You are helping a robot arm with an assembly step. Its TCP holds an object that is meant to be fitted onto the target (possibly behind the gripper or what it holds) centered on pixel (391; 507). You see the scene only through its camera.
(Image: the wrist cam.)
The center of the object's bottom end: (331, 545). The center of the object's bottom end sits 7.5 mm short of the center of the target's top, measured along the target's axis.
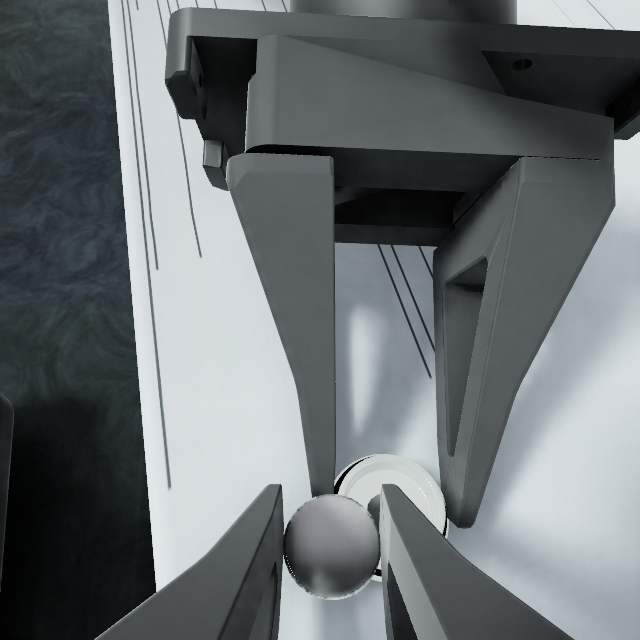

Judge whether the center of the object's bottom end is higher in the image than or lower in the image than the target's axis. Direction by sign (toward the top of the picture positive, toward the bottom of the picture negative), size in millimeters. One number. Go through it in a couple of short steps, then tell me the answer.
Lower end at (331, 545), target at (391, 507)
Gap along the axis ≈ 7.5 mm
Pushed straight on, it lands at (329, 552)
Its miss has a component of 46.2 px toward the bottom of the picture
Scale that way ≈ 4.68 px/mm
Offset = 46.2 / 4.68 = 9.9 mm
=> -9.9
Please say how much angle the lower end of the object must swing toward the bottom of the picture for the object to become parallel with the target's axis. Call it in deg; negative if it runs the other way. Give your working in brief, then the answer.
Lower end at (331, 545)
10 mm back along its center line: (332, 540)
If it were straight, that would be at (335, 535)
The difference has a component of 5.0 px toward the bottom of the picture
At about 5.52 px/mm, that's 5.0 / 5.52 = 0.9 mm
Its back end leans asin(0.9 / 10) = 5° that way, so its lower end points toward the top of the picture
=> +5
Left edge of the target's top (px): (336, 506)
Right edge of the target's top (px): (446, 507)
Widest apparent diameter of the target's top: 116 px
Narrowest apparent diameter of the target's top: 106 px
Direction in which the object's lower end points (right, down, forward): [0.02, 0.46, 0.89]
